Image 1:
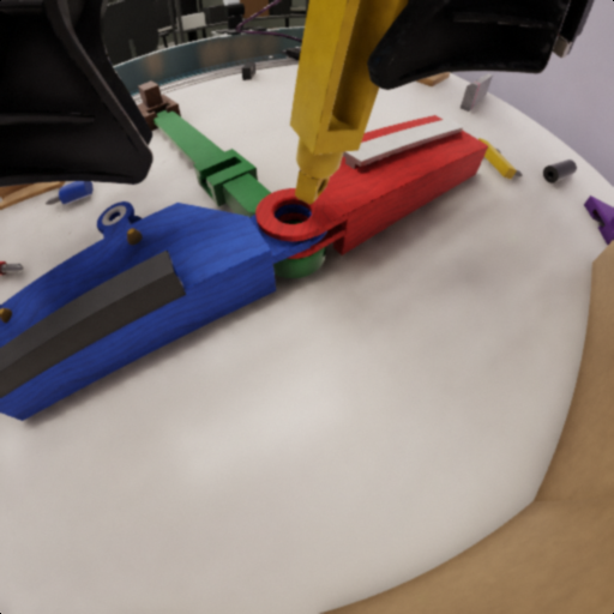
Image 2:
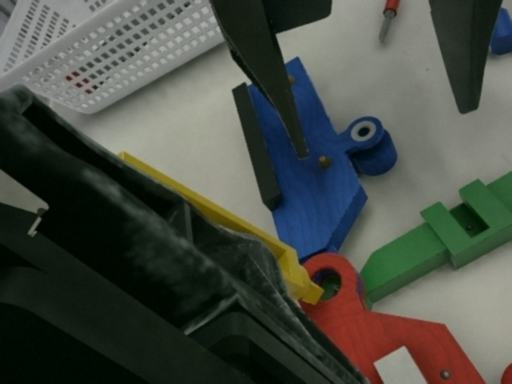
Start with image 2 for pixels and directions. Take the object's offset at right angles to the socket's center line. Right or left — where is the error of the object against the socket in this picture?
Left
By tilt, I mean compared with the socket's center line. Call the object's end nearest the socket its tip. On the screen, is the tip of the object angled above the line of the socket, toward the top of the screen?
Yes
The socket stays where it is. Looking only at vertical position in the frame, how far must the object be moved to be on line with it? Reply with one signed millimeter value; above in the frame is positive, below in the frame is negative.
+7.4 mm
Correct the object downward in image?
No
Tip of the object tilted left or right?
Right
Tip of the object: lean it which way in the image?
Left
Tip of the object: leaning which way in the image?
Right
